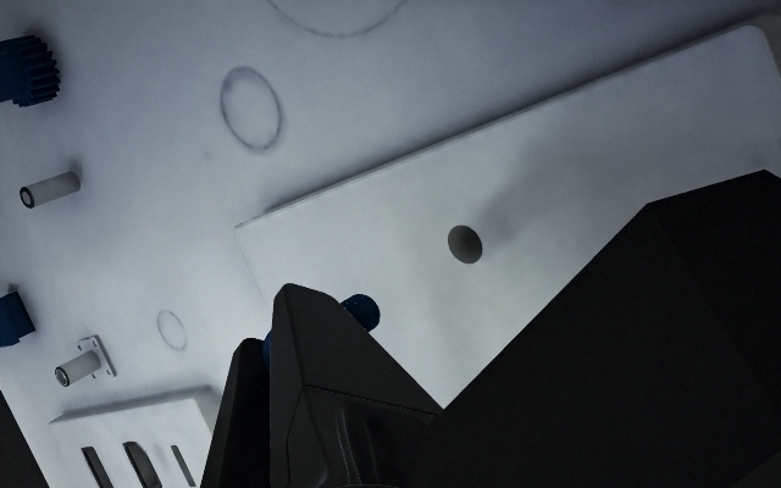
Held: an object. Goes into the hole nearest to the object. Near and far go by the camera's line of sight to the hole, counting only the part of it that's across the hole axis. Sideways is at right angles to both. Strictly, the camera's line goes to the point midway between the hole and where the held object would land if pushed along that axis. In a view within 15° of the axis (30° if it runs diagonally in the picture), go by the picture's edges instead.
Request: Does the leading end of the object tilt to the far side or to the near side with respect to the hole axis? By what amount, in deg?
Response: 14 deg to the far side
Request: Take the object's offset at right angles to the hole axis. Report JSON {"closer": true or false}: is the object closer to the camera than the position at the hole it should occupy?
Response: {"closer": false}
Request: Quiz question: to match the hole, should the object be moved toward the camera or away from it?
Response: Toward it
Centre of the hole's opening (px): (464, 244)
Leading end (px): (362, 312)
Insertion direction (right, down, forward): [0.60, -0.35, 0.72]
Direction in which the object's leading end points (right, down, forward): [0.44, -0.23, 0.87]
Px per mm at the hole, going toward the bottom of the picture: 4.5
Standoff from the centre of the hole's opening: 28 mm
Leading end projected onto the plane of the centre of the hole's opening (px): (437, 263)
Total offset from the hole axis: 10 mm
